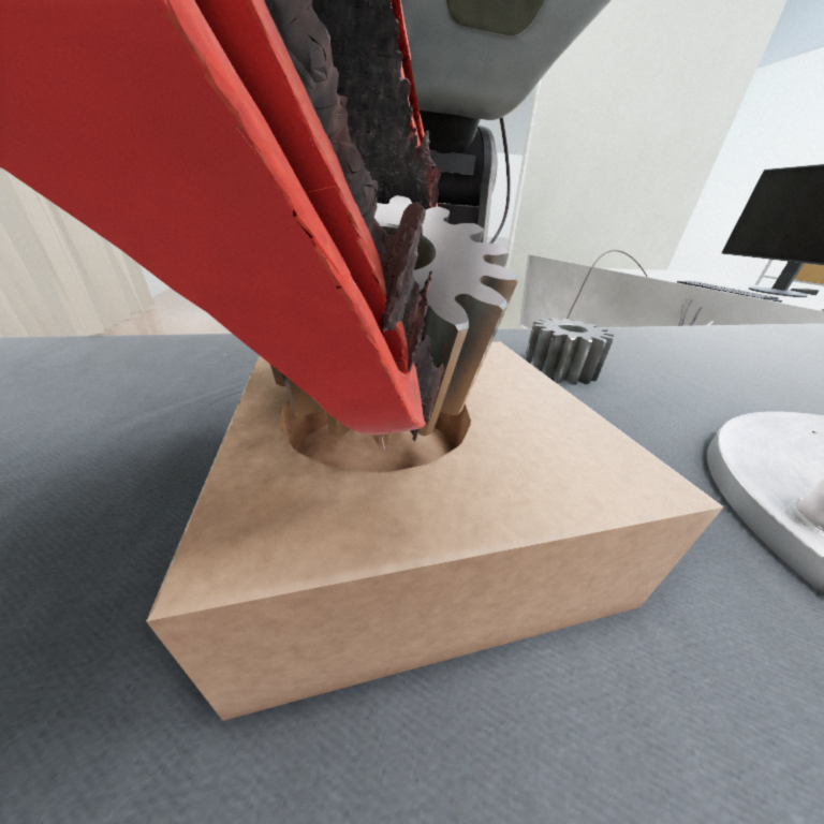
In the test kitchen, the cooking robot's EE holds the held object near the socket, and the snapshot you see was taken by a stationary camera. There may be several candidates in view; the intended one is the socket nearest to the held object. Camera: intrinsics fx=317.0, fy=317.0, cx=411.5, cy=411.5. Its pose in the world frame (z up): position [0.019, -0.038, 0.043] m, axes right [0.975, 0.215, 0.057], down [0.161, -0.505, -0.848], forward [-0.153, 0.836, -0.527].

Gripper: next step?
Swing the held object's tail end 3° left and 21° to the far side, pivoting on its leading end. Then push it straight in.
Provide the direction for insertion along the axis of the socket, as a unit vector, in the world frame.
[0.00, 0.00, -1.00]
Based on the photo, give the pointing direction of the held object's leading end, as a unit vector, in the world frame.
[-0.16, 0.32, -0.93]
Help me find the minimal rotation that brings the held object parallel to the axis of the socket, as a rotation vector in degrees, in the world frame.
[-19, -9, 0]
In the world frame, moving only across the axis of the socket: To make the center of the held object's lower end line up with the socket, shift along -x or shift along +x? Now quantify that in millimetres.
0.1 mm -x
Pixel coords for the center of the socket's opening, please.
(378, 408)
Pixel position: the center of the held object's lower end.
(377, 361)
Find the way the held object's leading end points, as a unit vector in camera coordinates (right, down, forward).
[-0.14, 0.60, 0.79]
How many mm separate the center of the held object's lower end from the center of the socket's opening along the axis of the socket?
12.2 mm
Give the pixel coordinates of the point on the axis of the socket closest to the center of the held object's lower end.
(378, 361)
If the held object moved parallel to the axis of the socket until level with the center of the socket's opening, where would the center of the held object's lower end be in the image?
(377, 409)
